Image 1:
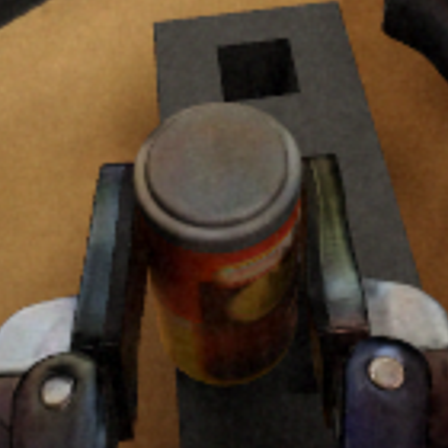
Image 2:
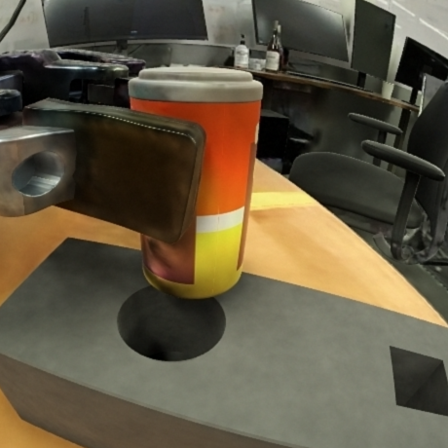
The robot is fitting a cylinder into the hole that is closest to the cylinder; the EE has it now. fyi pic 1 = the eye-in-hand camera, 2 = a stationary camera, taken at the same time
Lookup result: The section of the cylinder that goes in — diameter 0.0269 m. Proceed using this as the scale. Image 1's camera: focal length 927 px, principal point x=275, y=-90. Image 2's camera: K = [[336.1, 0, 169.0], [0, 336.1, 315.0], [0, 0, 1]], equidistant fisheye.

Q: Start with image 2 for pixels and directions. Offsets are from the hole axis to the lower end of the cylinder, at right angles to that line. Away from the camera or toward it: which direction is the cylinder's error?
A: Away from the camera.

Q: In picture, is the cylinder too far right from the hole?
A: Yes

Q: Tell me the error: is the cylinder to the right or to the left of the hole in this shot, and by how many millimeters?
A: To the right, 5 millimeters

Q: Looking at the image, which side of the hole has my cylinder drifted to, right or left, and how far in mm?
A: Right, 5 mm
